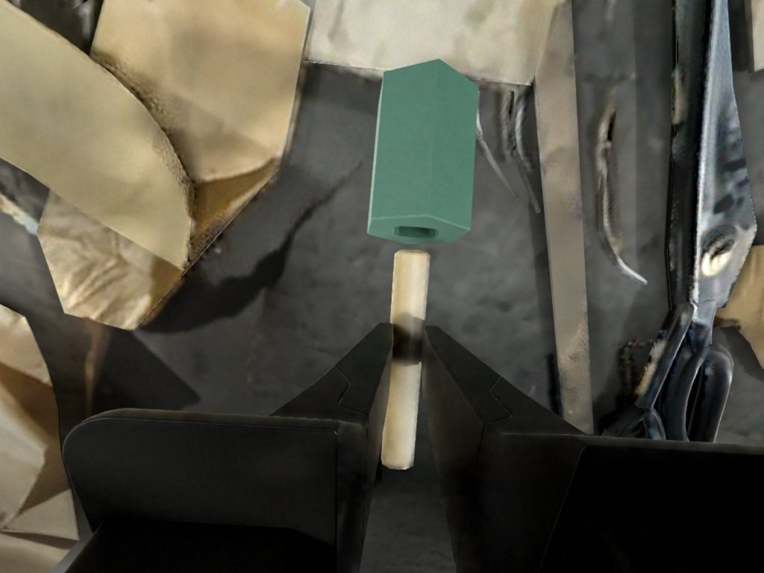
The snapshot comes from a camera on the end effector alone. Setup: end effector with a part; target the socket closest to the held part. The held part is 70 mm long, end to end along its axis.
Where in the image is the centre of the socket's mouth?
(415, 232)
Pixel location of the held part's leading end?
(412, 250)
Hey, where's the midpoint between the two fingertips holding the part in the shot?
(403, 340)
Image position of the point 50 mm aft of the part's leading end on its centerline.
(401, 405)
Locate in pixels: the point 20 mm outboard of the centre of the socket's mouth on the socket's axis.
(410, 302)
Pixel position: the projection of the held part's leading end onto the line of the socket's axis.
(414, 245)
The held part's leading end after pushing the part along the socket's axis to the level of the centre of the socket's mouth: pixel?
(413, 238)
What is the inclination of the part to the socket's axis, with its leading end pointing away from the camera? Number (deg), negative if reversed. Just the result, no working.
-16
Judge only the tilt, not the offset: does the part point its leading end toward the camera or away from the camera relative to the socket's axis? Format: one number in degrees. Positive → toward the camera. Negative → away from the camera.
+16
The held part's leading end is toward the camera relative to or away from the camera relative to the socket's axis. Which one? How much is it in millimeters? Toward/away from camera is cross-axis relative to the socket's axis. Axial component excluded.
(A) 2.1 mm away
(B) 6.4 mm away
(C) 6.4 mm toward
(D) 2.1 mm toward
B
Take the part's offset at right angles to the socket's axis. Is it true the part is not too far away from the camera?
No
